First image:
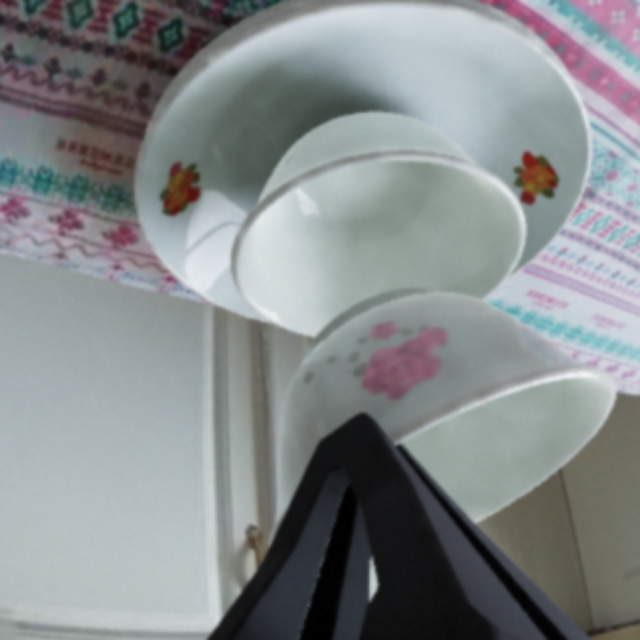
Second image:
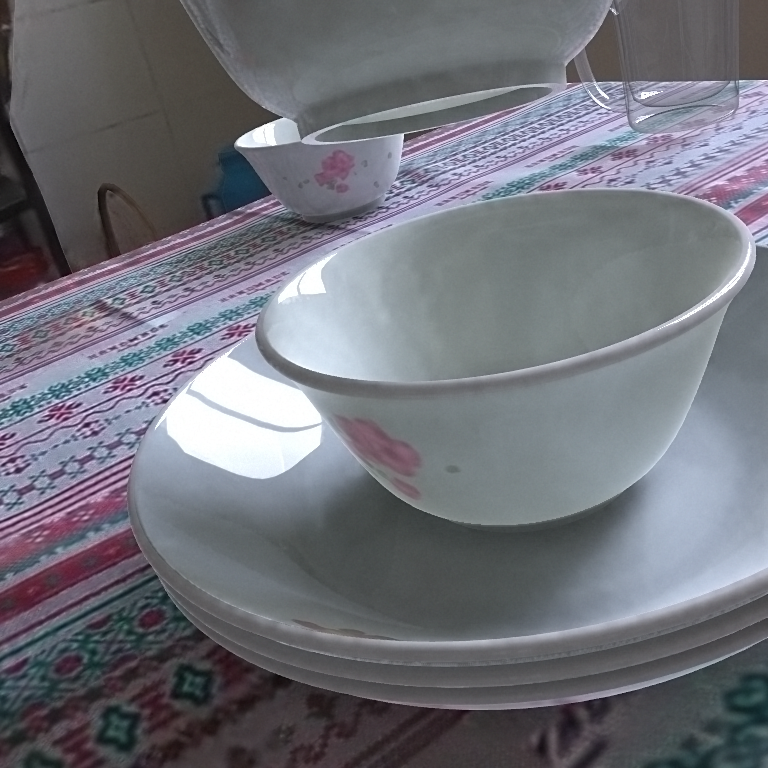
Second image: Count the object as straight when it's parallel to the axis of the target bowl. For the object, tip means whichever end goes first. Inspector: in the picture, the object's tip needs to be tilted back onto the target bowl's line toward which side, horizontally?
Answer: Right
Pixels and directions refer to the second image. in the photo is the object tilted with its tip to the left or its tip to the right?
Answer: left
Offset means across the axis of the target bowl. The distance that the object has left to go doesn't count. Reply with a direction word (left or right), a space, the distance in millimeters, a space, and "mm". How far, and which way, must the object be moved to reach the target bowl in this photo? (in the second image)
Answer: right 6 mm
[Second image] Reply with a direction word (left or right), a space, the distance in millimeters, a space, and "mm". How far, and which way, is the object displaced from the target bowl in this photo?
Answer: left 6 mm
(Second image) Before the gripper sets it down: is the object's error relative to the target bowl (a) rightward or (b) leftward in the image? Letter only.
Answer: b
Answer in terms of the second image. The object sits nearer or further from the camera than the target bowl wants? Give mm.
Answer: Nearer, 4 mm.
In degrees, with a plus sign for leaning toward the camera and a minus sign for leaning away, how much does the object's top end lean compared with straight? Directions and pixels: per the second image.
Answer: -16°
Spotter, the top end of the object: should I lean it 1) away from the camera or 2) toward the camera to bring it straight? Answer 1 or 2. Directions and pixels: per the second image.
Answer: 2
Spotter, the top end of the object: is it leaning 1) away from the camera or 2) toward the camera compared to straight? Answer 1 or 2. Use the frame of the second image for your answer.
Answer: 1
